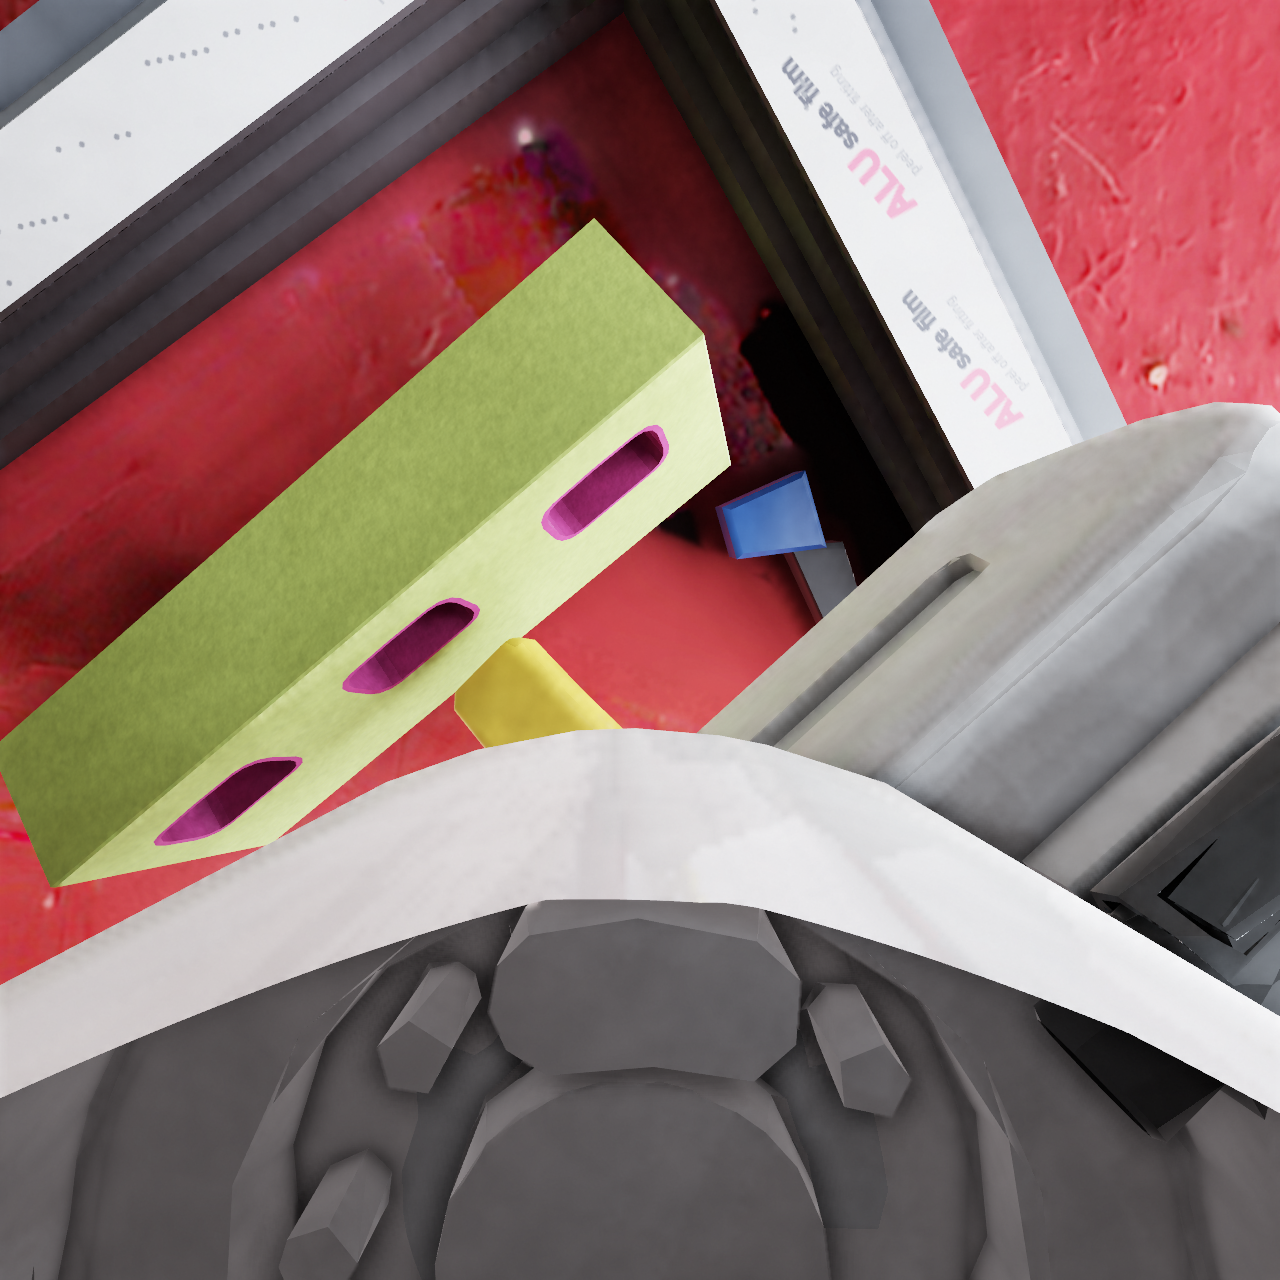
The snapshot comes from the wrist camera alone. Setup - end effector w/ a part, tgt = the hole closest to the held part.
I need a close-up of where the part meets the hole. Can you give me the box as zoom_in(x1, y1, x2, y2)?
zoom_in(260, 520, 600, 860)
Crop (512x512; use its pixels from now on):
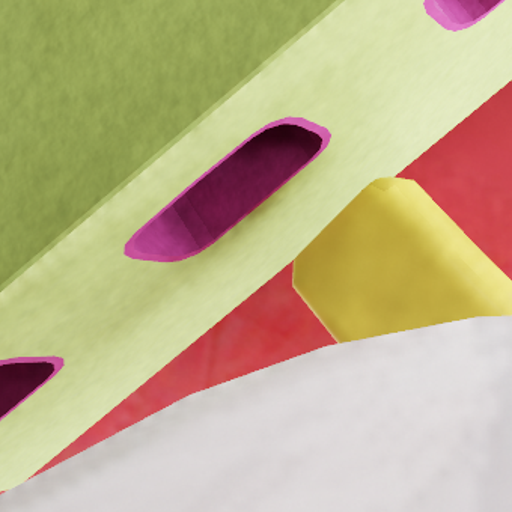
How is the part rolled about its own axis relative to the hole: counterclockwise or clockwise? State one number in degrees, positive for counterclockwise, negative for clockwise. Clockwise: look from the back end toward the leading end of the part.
7
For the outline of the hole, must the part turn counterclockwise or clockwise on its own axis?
Clockwise
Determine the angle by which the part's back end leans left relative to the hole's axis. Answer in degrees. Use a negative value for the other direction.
-6
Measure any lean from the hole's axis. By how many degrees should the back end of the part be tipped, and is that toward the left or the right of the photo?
6°, toward the left.
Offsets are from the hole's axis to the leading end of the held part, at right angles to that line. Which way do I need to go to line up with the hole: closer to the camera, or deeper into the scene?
Closer to the camera.
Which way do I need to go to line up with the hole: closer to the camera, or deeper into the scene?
Closer to the camera.
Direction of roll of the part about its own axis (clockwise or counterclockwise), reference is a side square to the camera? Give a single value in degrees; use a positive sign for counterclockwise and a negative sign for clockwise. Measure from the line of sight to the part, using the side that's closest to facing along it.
22
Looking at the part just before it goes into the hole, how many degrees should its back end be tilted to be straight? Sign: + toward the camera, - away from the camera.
+7°
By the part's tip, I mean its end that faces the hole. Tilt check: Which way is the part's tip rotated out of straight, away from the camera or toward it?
The tip is rotated 7° toward the camera.
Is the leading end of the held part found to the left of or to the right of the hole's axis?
Right
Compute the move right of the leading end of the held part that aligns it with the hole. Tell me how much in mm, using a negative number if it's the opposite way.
-12.9
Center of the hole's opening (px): (230, 192)
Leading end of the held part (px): (342, 219)
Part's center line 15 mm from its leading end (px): (398, 283)
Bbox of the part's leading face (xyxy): [288, 172, 395, 266]
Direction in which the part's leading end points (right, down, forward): [-0.67, -0.73, 0.11]
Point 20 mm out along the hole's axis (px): (293, 286)
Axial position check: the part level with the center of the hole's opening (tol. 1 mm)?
No
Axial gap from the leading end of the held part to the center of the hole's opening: 12.1 mm
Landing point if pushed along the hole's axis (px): (306, 166)
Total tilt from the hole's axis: 9 degrees
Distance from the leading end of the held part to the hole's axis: 15.0 mm
